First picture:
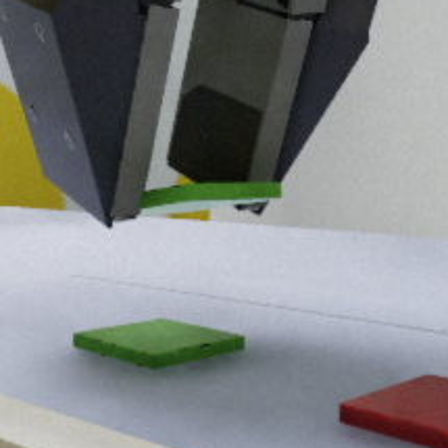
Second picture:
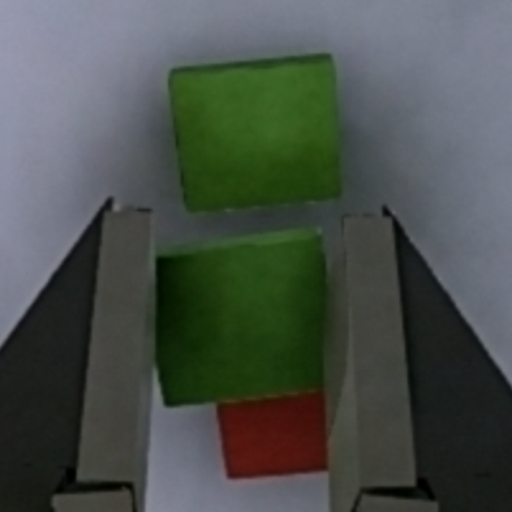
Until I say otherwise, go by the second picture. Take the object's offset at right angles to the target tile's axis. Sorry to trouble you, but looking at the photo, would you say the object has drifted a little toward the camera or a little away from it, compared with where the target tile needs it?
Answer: away

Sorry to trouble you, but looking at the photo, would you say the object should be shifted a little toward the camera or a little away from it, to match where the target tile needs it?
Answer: toward

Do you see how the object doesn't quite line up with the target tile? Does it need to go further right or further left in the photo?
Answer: It needs to go further right.

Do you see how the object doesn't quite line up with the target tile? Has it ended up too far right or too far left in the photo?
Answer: It's ended up too far left.

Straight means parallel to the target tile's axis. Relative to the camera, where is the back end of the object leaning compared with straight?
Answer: Toward the camera

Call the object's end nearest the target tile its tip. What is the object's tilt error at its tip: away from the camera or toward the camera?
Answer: The tip is off by 9° away from the camera.

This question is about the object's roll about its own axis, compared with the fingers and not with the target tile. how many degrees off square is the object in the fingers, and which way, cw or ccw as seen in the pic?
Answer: 10° ccw

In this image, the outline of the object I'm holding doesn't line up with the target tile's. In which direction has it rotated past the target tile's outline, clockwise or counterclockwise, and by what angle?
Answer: Counterclockwise, 3°.
